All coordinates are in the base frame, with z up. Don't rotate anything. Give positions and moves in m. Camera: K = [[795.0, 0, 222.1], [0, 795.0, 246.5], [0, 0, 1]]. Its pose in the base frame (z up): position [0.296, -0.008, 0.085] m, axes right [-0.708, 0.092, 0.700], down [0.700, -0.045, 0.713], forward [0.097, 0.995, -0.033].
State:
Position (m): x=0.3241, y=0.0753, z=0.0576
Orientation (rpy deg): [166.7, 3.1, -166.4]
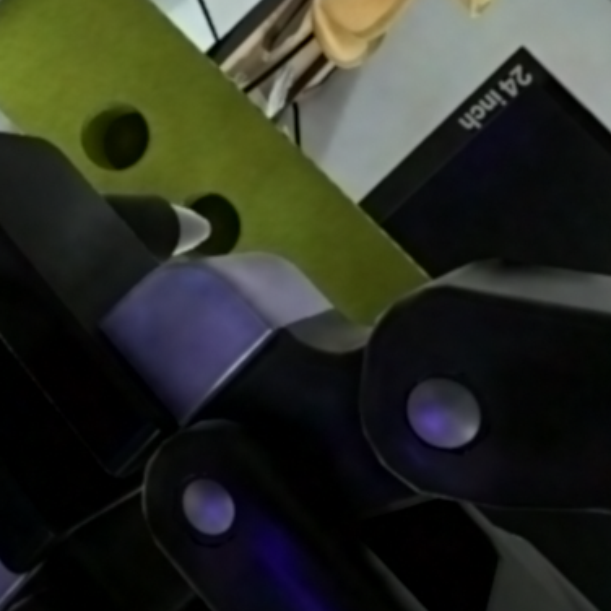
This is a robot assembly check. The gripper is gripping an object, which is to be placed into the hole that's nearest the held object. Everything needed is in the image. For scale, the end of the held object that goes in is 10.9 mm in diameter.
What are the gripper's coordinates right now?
x=0.3241, y=0.0753, z=0.0576
